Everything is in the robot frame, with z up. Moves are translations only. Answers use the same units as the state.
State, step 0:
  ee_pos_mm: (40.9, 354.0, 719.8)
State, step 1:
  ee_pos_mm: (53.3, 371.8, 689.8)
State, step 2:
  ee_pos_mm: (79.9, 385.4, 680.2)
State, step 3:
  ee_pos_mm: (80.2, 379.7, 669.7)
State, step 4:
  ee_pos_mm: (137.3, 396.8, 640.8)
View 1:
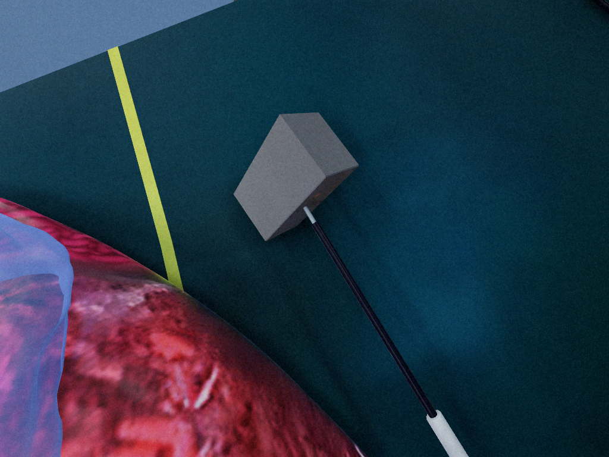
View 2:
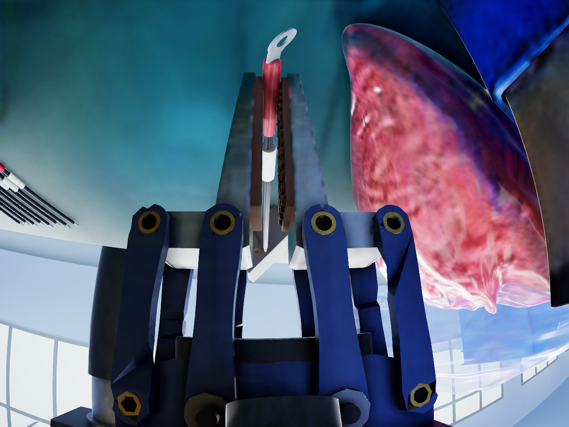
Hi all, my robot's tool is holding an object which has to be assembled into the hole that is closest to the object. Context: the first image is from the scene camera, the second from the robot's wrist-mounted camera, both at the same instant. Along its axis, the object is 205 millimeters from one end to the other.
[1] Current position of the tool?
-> (137.3, 396.8, 640.8)

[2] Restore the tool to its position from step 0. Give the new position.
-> (40.9, 354.0, 719.8)
